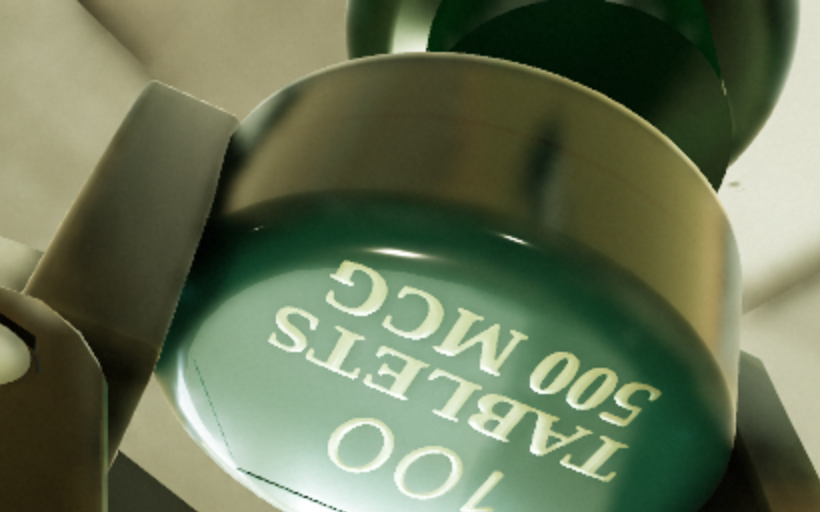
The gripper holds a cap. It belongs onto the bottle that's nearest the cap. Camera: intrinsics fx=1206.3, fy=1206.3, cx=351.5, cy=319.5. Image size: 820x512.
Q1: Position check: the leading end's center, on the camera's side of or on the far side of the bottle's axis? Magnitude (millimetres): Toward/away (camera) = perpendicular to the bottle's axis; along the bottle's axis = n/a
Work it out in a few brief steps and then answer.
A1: Leading end at (465,262), bottle at (566,149)
Gap along the axis ≈ 30.7 mm
Pushed straight on, it lands at (484,77)
Its miss has a component of 70.3 px towards the camera
Scale that way ≈ 9.42 px/mm
Offset = 70.3 / 9.42 = 7.5 mm
Answer: 7.5 mm to the camera's side

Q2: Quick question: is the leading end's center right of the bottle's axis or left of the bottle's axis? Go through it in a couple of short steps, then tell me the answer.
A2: Leading end at (465,262), bottle at (566,149)
Gap along the axis ≈ 30.7 mm
Pushed straight on, it lands at (484,77)
Its miss has a component of 85.0 px left
Scale that way ≈ 10.57 px/mm
Offset = 85.0 / 10.57 = 8.0 mm
Answer: left

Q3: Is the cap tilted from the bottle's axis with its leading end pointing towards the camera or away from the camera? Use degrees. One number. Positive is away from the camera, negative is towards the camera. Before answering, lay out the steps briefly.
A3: Leading end at (465,262)
10 mm back along its center line: (437,367)
If it were straight, that would be at (456,346)
The difference has a component of 24.6 px away from the camera
At about 11.37 px/mm, that's 24.6 / 11.37 = 2.2 mm
Its rear end leans asin(2.2 / 10) = 13° that way, so its leading end points towards the camera
Answer: -13

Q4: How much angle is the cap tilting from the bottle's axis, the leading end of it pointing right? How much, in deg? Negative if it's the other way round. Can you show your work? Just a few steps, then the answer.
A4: Leading end at (465,262)
10 mm back along its center line: (437,367)
If it were straight, that would be at (456,346)
The difference has a component of 20.0 px left
At about 14.65 px/mm, that's 20.0 / 14.65 = 1.4 mm
Its rear end leans asin(1.4 / 10) = 8° that way, so its leading end points right
Answer: 8
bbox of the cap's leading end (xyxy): [214, 45, 743, 421]
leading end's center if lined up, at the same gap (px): (569,346)
